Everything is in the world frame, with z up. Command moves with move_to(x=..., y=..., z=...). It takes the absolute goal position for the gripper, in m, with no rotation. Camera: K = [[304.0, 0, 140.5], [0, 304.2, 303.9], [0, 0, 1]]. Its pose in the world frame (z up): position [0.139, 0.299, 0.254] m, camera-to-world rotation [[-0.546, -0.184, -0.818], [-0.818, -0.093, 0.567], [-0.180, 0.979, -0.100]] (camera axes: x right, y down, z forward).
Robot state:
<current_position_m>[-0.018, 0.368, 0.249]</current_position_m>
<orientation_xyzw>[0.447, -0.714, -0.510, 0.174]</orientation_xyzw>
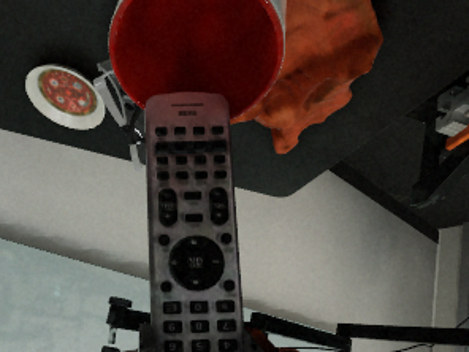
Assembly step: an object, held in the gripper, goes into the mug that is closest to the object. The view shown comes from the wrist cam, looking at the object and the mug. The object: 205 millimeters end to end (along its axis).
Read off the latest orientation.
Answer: [0.447, -0.714, -0.510, 0.174]
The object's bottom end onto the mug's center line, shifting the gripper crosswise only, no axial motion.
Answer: move_to(x=-0.003, y=0.357, z=0.249)
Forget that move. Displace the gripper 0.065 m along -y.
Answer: move_to(x=-0.018, y=0.303, z=0.249)
